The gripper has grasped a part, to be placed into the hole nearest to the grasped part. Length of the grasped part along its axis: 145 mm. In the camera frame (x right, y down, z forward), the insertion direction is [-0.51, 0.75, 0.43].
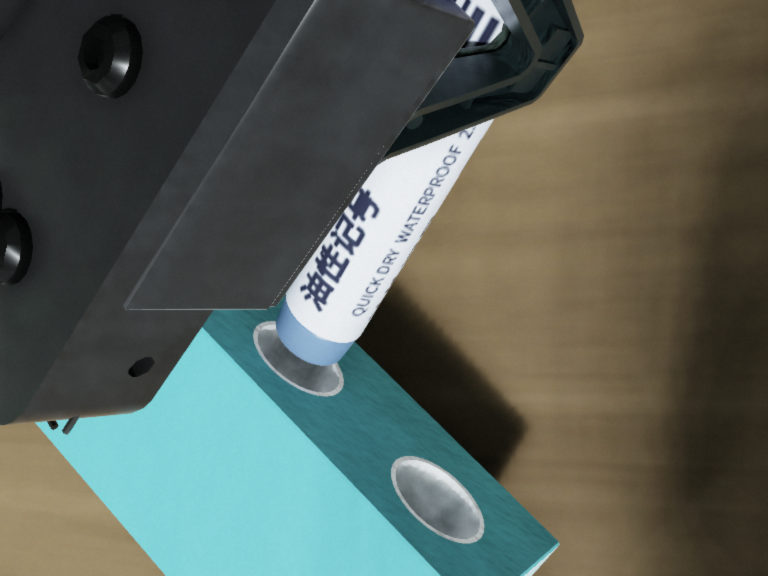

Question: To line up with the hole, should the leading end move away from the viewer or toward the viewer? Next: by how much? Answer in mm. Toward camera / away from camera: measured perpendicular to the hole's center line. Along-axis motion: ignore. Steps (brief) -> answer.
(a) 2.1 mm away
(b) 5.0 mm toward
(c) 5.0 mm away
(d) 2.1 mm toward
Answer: Leading end at (308, 338), hole at (298, 357)
Gap along the axis ≈ 3.6 mm
Pushed straight in, it lands at (299, 352)
Its miss has a component of 5.3 px away from the viewer
Scale that way ≈ 2.58 px/mm
Offset = 5.3 / 2.58 = 2.1 mm
Answer: d

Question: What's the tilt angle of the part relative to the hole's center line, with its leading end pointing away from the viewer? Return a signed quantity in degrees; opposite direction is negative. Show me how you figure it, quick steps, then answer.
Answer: If it were straight, the part would be seen about 60° from end-on
It's seen about 51° from end-on
Its back end leans 60 - 51 = 9° toward the viewer, so its leading end points away from the viewer
Answer: 9

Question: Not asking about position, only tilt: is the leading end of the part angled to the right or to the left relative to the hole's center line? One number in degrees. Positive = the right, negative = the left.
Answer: 3
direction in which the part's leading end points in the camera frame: [-0.42, 0.71, 0.56]
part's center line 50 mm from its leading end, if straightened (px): (444, 134)
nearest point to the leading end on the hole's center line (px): (307, 344)
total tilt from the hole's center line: 10°
